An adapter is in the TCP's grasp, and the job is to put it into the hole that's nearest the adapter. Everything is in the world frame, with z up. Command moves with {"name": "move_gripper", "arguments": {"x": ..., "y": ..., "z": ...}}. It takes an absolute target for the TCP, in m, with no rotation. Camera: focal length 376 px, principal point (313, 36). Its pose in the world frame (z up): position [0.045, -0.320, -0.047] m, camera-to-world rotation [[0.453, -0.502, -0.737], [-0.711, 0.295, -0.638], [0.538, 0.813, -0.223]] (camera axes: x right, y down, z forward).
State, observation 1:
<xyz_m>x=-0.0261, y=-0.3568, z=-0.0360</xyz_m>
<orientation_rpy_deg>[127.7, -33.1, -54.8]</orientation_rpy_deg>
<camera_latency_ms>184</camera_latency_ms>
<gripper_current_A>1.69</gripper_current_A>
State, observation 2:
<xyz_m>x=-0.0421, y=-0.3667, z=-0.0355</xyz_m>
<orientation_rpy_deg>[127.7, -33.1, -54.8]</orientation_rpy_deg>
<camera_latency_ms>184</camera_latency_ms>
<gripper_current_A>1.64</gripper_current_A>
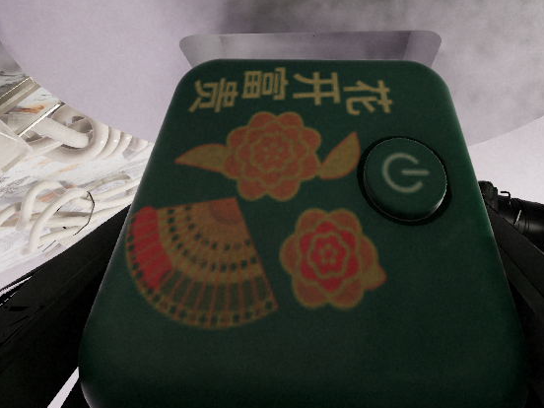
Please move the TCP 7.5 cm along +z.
{"name": "move_gripper", "arguments": {"x": -0.0421, "y": -0.3667, "z": 0.0395}}

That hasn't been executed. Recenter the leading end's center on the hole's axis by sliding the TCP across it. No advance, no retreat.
{"name": "move_gripper", "arguments": {"x": -0.0412, "y": -0.3660, "z": -0.0360}}
